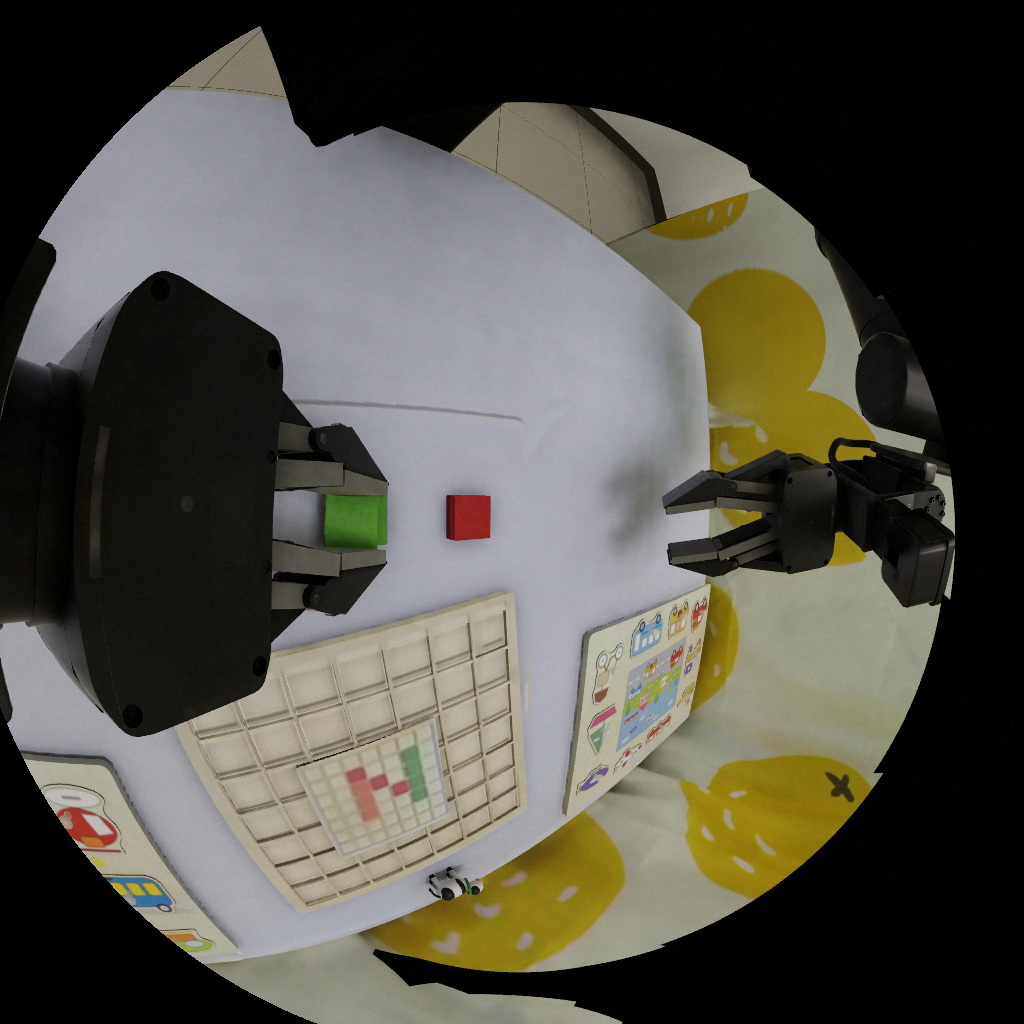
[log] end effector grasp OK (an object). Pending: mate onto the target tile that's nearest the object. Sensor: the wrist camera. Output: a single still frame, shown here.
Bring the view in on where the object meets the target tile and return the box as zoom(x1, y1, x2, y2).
zoom(280, 450, 440, 610)
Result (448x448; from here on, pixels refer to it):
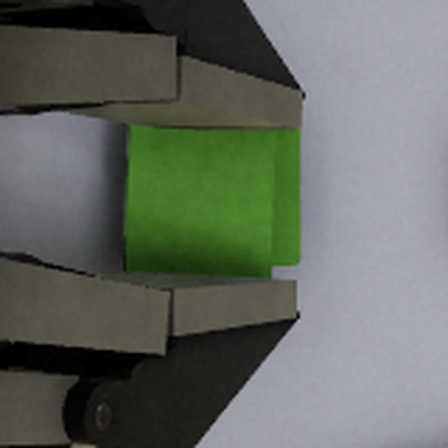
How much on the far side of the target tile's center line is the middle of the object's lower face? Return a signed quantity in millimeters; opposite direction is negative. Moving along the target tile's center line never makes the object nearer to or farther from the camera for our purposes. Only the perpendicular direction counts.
-8.2
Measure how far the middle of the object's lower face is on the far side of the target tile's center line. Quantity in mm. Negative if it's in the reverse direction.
-8.2
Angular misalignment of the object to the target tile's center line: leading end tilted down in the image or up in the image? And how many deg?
3.1 degrees down
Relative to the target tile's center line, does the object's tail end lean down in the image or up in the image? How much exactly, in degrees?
3.1 degrees up
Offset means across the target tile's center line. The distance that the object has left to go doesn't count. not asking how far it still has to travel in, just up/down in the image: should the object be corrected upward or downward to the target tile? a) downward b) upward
b
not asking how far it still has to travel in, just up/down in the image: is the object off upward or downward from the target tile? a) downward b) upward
a
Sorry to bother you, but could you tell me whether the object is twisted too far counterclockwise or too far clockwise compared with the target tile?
Clockwise
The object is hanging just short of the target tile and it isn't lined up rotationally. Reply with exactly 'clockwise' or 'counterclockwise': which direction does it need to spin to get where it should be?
counterclockwise
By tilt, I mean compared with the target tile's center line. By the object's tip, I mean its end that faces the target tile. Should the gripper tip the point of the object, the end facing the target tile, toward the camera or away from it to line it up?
Toward the camera
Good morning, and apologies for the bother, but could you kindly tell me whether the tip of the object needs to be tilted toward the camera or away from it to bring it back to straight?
Toward
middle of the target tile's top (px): (235, 196)
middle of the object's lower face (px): (198, 202)
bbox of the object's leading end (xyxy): [122, 121, 273, 279]
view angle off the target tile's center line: 18.6 degrees
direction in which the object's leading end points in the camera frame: [-0.56, 0.04, 0.83]
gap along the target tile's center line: 5.5 mm
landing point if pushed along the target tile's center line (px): (189, 199)
